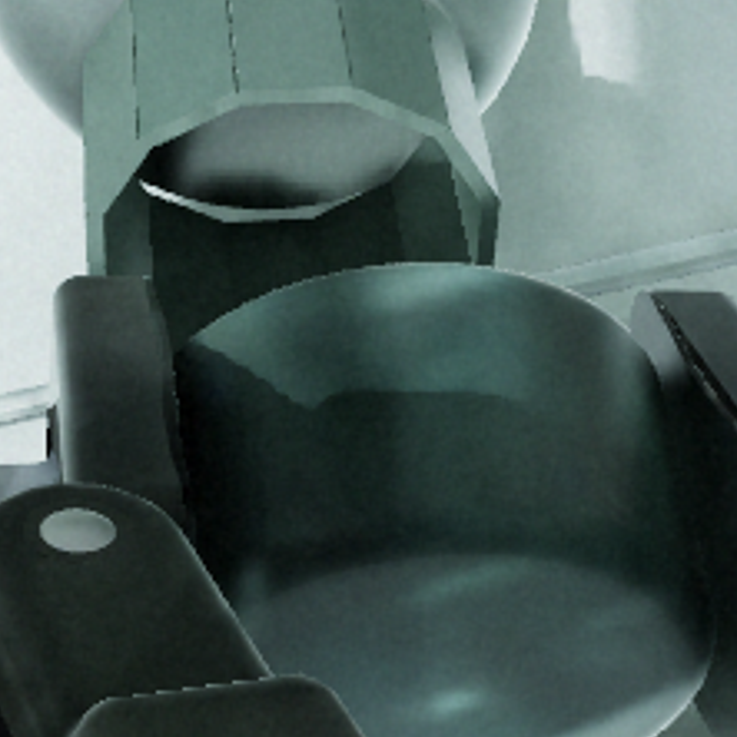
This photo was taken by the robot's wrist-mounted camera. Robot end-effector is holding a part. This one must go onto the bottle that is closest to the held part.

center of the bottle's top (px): [290, 247]
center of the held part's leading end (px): [394, 408]
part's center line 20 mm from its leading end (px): [432, 647]
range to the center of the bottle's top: 17.5 cm
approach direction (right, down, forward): [0.01, -0.61, 0.79]
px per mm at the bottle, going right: 12.8
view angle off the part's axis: 53°
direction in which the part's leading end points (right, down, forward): [0.00, -0.68, 0.74]
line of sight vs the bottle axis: 43°

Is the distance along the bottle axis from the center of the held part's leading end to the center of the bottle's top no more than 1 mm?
no
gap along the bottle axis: 16 mm
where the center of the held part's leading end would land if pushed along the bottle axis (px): [368, 263]

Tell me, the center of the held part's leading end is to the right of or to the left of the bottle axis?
right

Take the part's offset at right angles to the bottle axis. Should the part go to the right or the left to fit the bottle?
It should go to the left.

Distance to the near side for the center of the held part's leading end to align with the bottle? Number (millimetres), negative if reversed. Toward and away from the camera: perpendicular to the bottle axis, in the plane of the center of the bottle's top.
3

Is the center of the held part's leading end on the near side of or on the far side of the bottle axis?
far side

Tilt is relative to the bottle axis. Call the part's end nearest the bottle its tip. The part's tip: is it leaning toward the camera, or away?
toward

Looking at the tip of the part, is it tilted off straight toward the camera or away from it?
Toward
